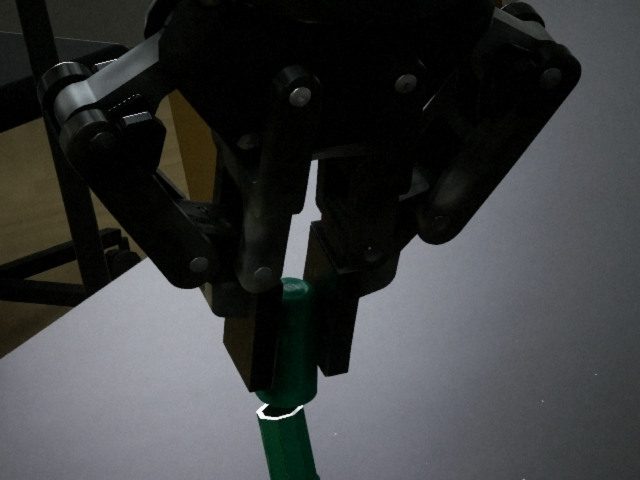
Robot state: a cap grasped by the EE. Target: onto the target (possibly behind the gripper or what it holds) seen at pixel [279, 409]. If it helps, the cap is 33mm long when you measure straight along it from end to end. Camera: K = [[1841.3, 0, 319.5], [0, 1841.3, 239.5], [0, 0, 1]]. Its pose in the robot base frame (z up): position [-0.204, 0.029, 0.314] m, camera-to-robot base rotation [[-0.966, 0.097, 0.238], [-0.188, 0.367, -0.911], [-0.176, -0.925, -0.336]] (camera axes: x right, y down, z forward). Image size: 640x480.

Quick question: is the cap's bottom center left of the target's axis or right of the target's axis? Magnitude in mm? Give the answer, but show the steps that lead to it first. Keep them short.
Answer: Bottom at (285, 389), target at (279, 409)
Gap along the axis ≈ 5.1 mm
Pushed straight on, it lands at (288, 406)
Its miss has a component of 9.4 px right
Scale that way ≈ 3.67 px/mm
Offset = 9.4 / 3.67 = 2.6 mm
Final answer: Right, 2.6 mm
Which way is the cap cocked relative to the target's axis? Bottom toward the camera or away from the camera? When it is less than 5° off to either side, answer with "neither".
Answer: Away
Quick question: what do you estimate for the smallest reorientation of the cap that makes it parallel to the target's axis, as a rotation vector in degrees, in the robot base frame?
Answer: [9, 14, 0]
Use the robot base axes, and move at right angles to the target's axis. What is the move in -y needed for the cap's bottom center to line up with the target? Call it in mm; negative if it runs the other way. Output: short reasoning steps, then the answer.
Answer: Move right ≈ -2.6 mm, along [-0.96, -0.29, 0.00]
Move away from the camera ≈ -0.3 mm, along [0.29, -0.96, 0.00]
y: -2.6 × -0.29 + -0.3 × -0.96 = 1.0 mm
Final answer: -1.0
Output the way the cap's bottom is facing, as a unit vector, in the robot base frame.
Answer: [0.25, -0.16, -0.96]
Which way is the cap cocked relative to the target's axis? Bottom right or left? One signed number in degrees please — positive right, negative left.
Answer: -11
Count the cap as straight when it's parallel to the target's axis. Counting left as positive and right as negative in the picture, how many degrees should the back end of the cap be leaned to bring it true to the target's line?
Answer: 11°
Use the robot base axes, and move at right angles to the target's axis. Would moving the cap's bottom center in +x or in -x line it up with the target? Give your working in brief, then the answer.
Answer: Move right ≈ -2.6 mm, along [-0.96, -0.29, 0.00]
Move away from the camera ≈ -0.3 mm, along [0.29, -0.96, 0.00]
x: -2.6 × -0.96 + -0.3 × 0.29 = 2.4 mm
Final answer: +x
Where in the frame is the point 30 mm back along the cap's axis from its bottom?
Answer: (288, 298)
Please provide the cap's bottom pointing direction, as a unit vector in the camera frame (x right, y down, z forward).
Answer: [-0.04, 0.85, 0.53]
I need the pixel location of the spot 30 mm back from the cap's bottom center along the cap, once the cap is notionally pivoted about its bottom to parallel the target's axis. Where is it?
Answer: (264, 288)
